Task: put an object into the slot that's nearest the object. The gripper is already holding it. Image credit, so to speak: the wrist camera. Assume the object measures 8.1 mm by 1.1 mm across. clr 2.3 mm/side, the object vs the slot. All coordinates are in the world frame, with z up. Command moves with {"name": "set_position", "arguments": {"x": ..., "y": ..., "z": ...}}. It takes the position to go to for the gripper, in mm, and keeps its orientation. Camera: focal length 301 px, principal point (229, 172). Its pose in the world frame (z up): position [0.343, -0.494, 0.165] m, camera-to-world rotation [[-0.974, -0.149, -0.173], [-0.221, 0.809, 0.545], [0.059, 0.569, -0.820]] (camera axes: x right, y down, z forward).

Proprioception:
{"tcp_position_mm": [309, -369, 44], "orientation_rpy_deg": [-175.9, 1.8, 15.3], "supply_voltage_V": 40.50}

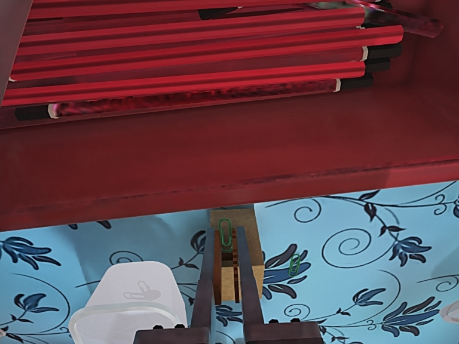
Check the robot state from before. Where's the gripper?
[309, -369, 44]
